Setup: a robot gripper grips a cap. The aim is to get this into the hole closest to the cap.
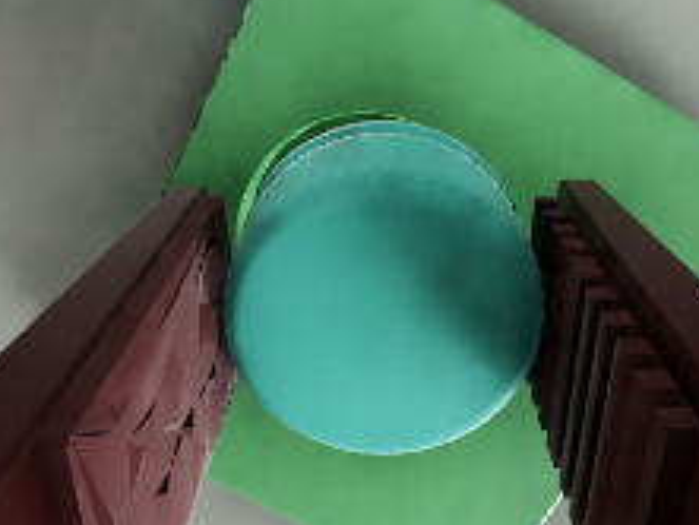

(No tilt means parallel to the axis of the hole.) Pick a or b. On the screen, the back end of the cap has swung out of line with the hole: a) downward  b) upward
a
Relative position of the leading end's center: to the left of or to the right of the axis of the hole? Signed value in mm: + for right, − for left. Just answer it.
+2
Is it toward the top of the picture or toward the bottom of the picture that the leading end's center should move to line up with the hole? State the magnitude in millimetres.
0 mm
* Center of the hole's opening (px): (364, 246)
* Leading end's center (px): (381, 261)
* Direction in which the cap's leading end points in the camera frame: [0.01, -0.50, 0.87]
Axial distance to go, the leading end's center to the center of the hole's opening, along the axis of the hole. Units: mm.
Can't tell exactly from nearly end-on: roughly 1 to 12 mm. A side view would help.
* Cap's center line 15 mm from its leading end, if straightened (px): (383, 290)
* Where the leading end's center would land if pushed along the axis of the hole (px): (381, 247)
